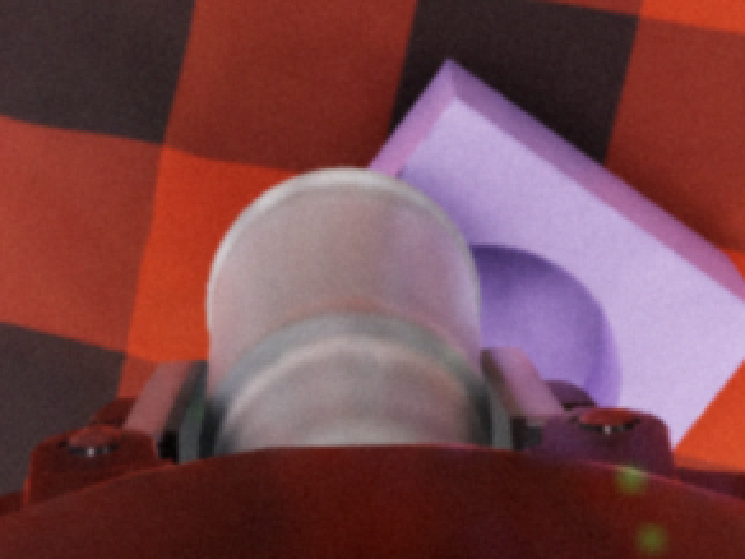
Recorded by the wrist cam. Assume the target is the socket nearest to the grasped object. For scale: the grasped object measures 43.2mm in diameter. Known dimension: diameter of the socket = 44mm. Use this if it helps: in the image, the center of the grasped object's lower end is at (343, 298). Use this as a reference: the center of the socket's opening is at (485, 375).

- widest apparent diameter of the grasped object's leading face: 271 px
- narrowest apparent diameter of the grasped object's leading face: 260 px
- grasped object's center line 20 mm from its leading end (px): (345, 355)
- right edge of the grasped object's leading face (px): (479, 296)
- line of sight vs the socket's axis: 26 degrees
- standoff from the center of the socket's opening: 6 mm
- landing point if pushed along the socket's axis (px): (345, 282)
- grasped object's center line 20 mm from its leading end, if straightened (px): (335, 355)

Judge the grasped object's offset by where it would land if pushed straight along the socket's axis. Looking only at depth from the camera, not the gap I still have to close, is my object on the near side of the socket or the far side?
It's on the near side.

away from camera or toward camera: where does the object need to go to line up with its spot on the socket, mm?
away from camera, 15 mm

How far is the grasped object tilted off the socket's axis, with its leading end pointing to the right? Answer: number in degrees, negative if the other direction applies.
-4
